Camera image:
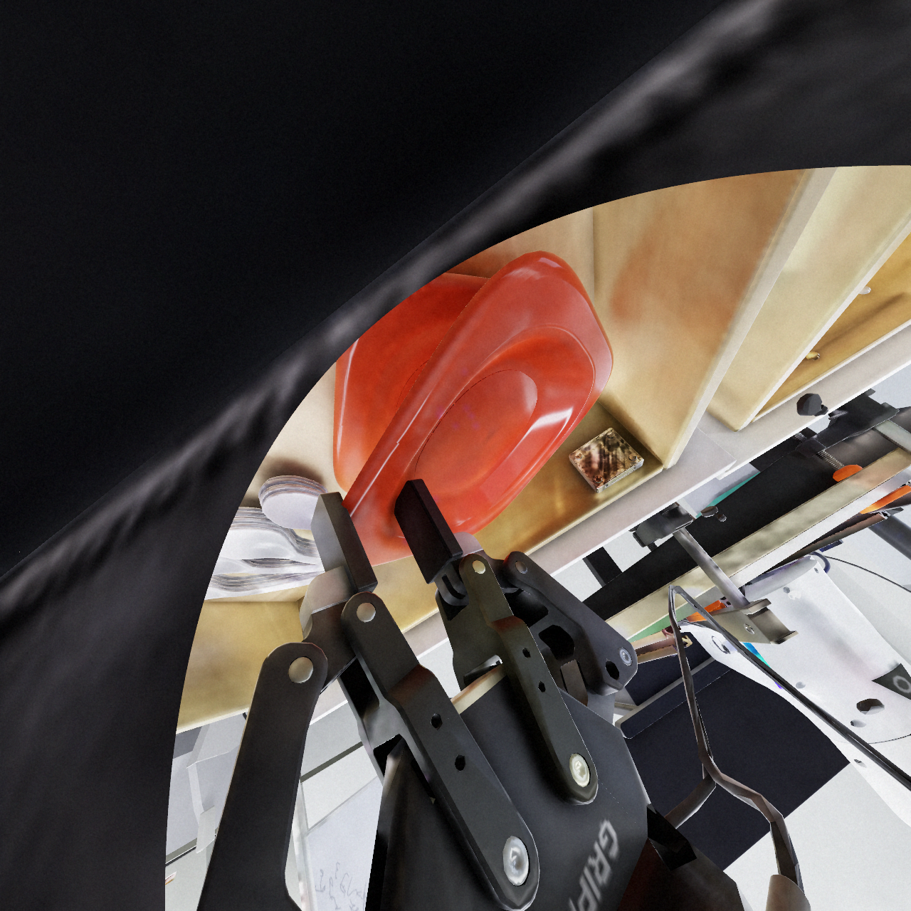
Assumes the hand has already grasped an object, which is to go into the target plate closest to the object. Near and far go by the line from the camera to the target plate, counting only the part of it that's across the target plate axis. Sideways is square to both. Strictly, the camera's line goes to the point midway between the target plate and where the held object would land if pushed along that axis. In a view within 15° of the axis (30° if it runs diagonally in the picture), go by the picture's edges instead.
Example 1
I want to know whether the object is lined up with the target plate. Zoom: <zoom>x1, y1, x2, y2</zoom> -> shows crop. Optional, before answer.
<zoom>160, 140, 670, 650</zoom>
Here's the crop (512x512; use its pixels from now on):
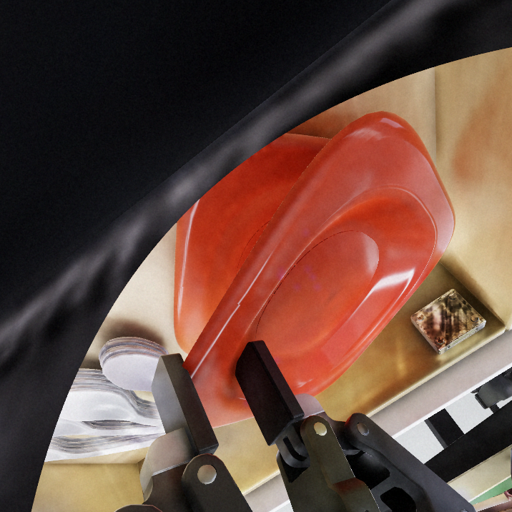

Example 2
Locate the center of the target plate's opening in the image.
(305, 275)

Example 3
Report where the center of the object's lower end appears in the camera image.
(321, 298)

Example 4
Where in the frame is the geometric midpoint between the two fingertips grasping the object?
(209, 361)

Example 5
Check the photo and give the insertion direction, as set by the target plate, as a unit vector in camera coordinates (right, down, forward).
[-0.43, -0.73, 0.53]

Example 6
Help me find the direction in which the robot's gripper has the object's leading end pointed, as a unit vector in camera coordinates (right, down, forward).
[-0.61, -0.64, 0.46]

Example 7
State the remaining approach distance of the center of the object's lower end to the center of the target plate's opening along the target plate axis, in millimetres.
34.6 mm

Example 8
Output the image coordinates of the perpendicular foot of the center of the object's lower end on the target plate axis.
(332, 315)

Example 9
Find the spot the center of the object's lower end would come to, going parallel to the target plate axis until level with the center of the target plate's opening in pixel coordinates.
(293, 256)

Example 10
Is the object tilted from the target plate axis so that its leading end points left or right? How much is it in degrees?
left, 11 degrees

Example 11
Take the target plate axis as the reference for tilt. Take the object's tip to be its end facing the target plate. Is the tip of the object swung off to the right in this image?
No.

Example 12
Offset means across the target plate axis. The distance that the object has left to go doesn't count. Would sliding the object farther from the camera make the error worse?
No
